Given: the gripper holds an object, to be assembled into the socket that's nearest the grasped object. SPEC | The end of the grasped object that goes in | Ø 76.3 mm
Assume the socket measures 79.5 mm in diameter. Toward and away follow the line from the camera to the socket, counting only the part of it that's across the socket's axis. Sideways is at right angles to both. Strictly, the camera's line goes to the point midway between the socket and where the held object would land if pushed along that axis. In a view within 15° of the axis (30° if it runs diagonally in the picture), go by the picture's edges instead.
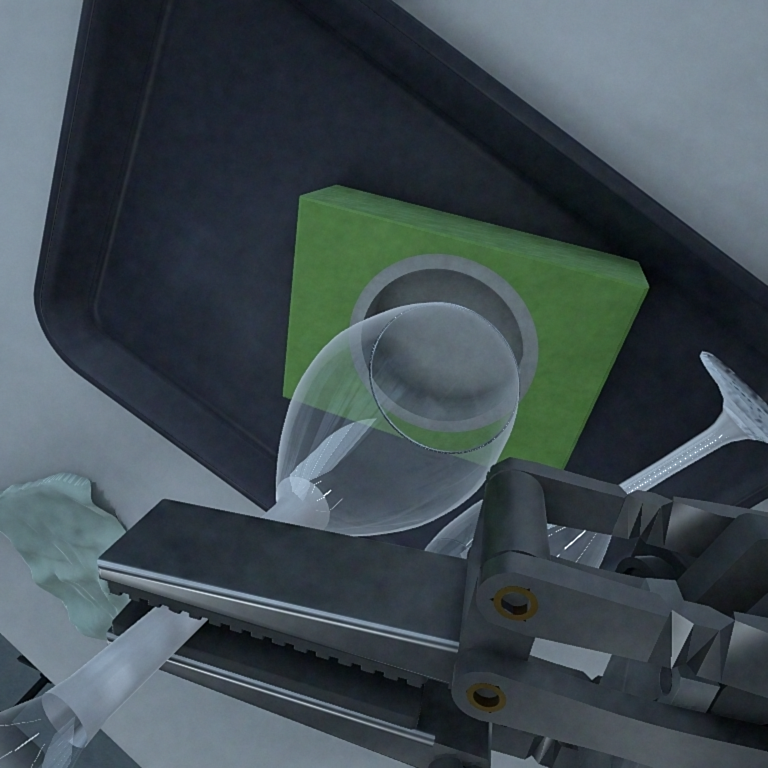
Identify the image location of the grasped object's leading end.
(440, 380)
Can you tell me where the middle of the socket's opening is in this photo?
(438, 350)
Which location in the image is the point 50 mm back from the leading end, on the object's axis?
(394, 421)
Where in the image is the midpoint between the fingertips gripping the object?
(150, 574)
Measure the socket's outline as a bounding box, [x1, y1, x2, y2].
[361, 268, 523, 421]
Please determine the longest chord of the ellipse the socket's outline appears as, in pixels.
165 px
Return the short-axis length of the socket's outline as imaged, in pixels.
148 px
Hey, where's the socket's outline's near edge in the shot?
(475, 278)
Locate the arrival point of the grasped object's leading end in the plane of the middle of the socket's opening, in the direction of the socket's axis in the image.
(449, 361)
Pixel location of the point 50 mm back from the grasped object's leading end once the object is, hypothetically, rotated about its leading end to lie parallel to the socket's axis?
(410, 440)
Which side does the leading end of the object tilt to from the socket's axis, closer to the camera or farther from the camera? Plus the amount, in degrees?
Farther, 4°
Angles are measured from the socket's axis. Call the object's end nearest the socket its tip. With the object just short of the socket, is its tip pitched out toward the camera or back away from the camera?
Back away from the camera
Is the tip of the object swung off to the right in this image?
Yes.
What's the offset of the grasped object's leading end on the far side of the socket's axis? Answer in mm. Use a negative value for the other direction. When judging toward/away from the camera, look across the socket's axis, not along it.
3
